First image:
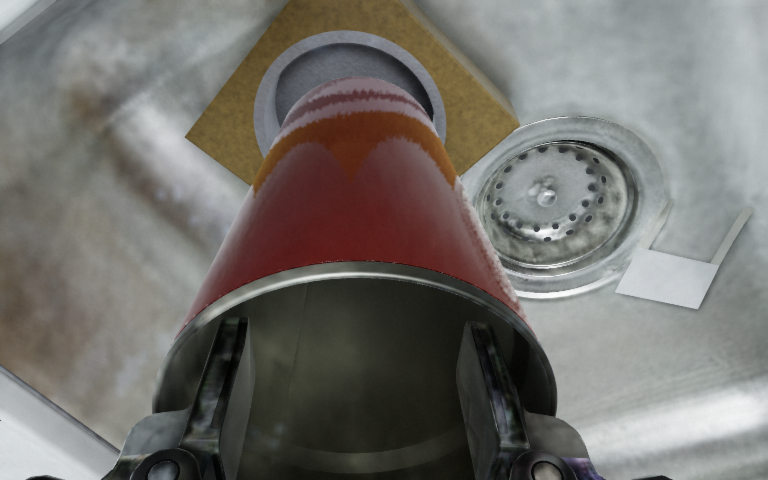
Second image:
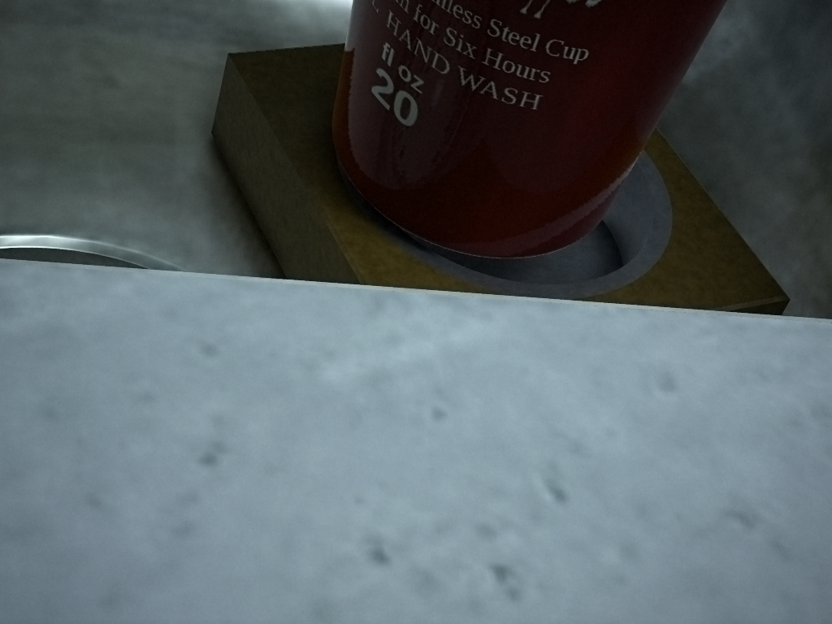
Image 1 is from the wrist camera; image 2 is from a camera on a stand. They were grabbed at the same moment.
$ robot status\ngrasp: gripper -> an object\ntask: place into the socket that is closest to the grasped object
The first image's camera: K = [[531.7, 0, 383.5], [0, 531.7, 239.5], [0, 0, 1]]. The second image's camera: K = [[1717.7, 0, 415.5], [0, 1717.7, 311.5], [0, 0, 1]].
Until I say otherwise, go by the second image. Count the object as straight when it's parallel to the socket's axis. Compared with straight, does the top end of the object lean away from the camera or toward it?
toward
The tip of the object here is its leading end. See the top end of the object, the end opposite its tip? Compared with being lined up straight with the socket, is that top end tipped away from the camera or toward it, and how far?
Toward the camera, 5 degrees.
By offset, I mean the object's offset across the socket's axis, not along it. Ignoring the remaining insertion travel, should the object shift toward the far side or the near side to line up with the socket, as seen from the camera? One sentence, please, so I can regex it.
It should shift toward the far side.
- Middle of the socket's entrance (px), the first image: (349, 130)
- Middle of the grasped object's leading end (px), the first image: (358, 154)
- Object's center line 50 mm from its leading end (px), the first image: (358, 213)
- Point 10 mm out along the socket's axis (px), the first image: (347, 140)
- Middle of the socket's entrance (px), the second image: (506, 174)
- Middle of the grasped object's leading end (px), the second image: (473, 152)
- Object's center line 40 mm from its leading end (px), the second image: (519, 25)
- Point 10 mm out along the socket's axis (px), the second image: (518, 142)
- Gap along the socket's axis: 5 mm
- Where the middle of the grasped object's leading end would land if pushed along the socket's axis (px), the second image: (468, 168)
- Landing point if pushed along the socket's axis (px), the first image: (359, 149)
